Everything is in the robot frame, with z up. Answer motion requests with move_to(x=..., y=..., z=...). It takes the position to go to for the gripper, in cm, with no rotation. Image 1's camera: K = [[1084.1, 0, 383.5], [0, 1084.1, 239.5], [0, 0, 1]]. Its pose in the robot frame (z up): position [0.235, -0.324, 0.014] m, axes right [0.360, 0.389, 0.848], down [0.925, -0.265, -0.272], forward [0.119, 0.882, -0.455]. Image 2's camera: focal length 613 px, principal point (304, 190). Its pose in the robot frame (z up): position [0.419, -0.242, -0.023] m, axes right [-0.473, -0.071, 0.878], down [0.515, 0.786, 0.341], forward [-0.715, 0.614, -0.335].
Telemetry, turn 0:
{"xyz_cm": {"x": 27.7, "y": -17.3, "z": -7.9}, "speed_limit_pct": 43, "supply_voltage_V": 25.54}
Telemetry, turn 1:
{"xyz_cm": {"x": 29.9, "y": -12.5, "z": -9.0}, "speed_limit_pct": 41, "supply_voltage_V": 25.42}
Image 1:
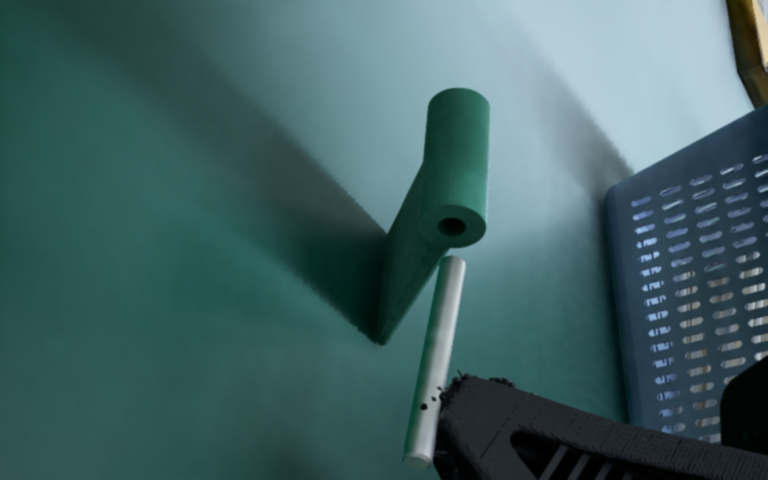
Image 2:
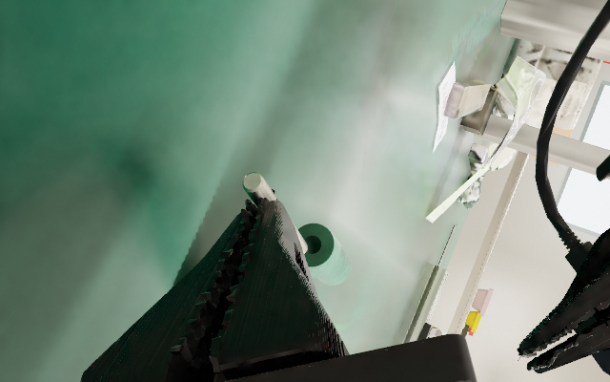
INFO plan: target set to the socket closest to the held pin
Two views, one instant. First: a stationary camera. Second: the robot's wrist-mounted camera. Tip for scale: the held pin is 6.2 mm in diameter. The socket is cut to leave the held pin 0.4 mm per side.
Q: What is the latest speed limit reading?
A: 41%
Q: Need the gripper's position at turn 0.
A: {"x": 27.7, "y": -17.3, "z": -7.9}
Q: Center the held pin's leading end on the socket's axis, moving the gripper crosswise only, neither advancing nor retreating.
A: move_to(x=29.6, y=-12.7, z=-8.9)
